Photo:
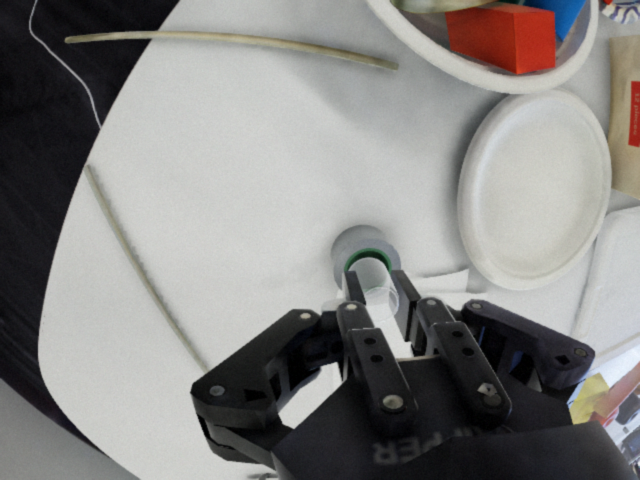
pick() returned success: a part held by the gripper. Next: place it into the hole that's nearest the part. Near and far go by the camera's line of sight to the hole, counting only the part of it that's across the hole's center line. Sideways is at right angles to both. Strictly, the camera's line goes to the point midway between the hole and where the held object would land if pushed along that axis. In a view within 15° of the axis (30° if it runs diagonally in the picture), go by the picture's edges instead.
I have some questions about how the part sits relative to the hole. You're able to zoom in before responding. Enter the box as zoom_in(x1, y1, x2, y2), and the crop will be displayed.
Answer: zoom_in(330, 230, 430, 330)
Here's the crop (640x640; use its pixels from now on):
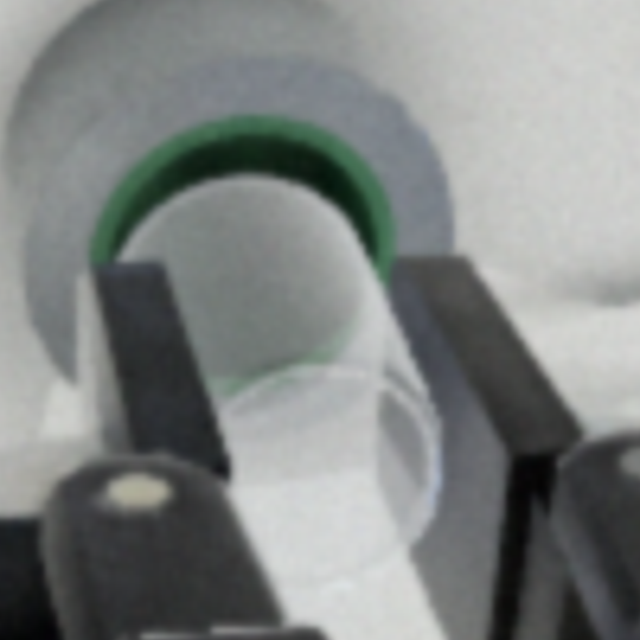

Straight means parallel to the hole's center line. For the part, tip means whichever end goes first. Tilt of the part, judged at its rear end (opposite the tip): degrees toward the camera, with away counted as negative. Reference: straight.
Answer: 5°
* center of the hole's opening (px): (244, 259)
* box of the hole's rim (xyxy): [109, 134, 375, 378]
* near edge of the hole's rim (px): (198, 145)
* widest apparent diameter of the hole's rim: 272 px
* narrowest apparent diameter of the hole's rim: 236 px
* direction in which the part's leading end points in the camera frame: [-0.03, -0.29, 0.96]
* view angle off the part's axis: 25°
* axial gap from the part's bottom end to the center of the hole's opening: 7.3 mm
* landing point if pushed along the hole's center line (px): (225, 265)
